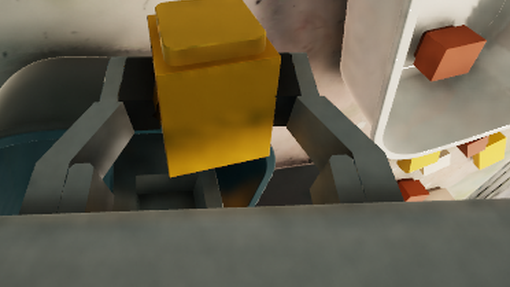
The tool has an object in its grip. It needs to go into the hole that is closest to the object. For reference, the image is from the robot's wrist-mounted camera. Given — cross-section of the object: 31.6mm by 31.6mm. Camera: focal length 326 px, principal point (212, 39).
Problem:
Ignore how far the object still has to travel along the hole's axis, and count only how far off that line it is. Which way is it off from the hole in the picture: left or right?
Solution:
Right

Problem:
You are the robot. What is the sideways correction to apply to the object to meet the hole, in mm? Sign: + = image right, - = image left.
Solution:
-4.0 mm

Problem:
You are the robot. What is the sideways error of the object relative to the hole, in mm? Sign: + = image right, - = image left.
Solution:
+4.0 mm

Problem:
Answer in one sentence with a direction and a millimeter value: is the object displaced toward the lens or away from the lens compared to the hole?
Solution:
It is displaced 5.4 mm toward the lens.

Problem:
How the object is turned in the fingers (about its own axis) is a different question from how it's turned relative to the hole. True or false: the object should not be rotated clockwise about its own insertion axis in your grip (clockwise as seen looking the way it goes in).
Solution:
False

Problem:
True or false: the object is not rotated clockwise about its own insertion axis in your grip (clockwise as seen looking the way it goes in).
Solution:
True

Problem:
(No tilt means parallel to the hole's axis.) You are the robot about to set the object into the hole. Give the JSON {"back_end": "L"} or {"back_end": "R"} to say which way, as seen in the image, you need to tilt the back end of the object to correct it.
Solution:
{"back_end": "R"}
